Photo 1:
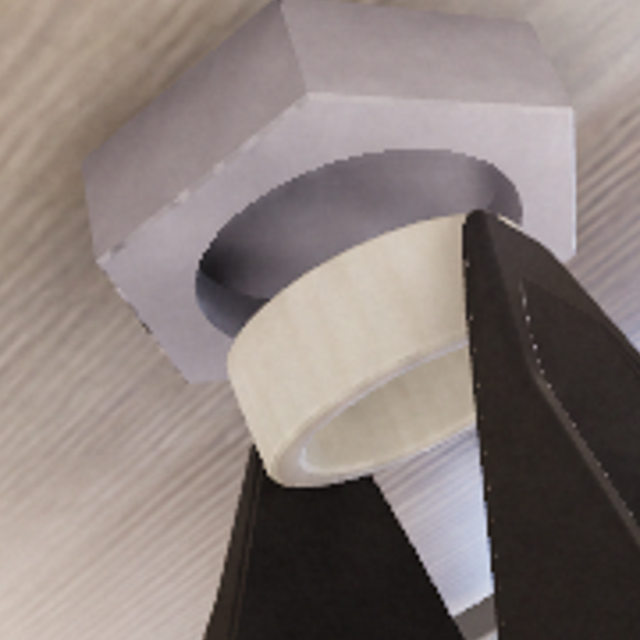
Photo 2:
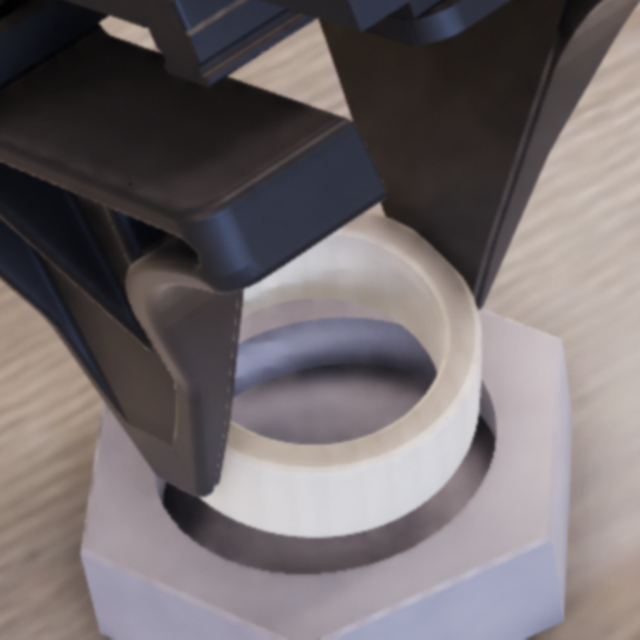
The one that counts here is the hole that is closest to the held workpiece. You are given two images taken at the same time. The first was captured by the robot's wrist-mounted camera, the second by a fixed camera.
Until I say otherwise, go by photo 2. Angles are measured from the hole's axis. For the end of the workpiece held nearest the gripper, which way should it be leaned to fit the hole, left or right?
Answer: left
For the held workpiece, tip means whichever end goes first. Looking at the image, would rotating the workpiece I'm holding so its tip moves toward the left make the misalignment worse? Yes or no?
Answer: Yes
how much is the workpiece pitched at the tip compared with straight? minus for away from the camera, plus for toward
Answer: -10°
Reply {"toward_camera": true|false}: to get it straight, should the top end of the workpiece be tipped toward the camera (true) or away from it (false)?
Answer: {"toward_camera": false}
